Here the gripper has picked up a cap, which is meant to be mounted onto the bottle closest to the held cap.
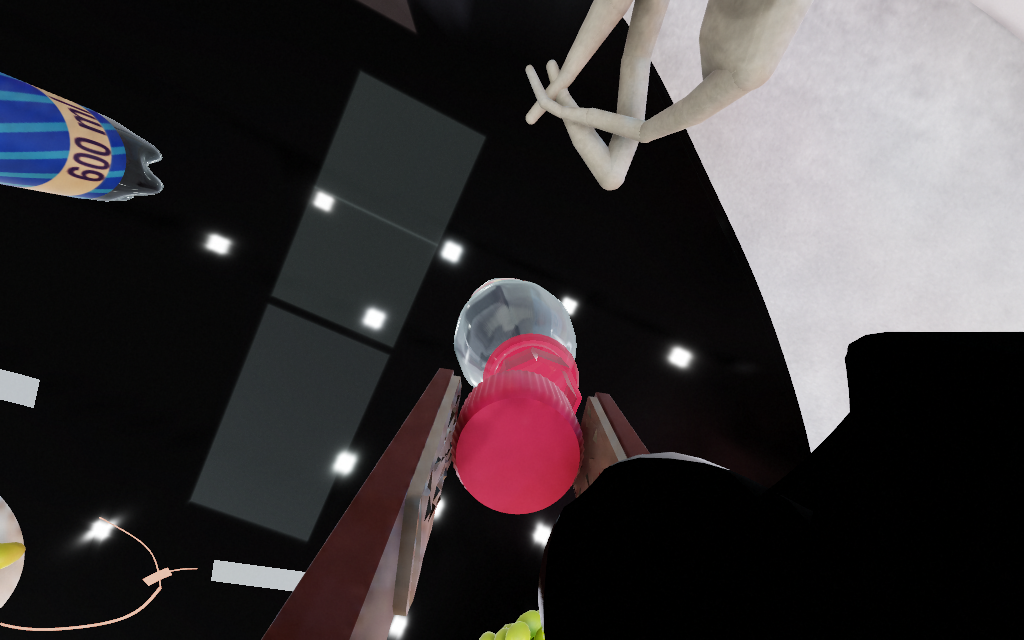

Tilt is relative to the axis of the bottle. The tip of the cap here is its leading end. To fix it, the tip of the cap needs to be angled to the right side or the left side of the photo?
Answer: It needs to be angled to the left side.
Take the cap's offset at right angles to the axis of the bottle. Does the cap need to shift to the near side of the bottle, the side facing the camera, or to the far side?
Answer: near
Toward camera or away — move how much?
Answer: 2.4 mm toward the camera.
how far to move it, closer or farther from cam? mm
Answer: closer, 2.4 mm
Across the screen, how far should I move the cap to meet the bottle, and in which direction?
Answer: 7.7 mm to the right
